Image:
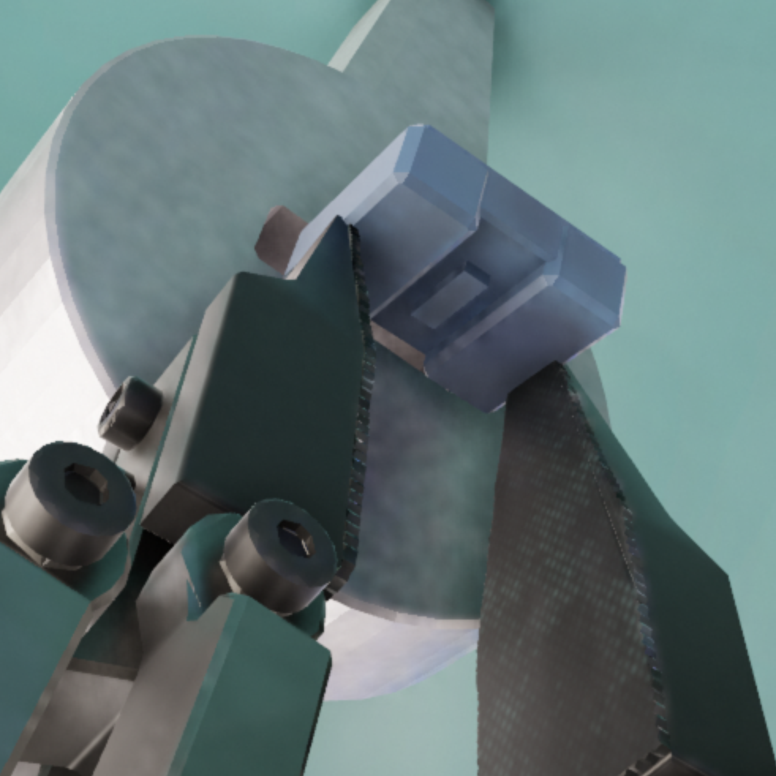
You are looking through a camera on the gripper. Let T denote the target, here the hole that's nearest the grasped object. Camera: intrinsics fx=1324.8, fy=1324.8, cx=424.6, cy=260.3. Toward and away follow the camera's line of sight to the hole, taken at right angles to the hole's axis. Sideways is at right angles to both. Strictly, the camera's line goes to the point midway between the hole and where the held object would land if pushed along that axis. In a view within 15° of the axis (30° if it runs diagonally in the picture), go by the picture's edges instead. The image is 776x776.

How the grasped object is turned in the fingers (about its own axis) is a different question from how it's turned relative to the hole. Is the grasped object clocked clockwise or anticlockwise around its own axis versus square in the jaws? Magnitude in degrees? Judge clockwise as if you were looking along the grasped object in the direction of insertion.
Anticlockwise, 0.6°
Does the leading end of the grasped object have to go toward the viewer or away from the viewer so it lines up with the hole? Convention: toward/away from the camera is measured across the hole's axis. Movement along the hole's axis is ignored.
Away
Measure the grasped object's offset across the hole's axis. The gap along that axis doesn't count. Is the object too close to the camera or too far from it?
Too close
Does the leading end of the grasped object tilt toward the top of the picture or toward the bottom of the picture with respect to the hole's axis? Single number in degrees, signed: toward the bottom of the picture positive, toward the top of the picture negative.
-1.2
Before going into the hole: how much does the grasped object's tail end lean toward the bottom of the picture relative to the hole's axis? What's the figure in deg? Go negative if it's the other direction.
+1.2
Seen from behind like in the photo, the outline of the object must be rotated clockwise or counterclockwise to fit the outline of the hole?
clockwise
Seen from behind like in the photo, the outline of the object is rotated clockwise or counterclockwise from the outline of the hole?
counterclockwise
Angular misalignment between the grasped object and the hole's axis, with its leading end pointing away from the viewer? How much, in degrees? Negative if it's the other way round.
+7.9
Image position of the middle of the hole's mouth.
(367, 299)
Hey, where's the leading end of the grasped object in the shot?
(394, 324)
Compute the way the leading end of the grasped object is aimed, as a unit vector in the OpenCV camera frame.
[-0.57, 0.48, 0.67]
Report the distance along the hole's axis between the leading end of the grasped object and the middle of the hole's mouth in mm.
3.0 mm
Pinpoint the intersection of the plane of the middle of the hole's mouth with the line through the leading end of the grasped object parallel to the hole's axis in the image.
(378, 338)
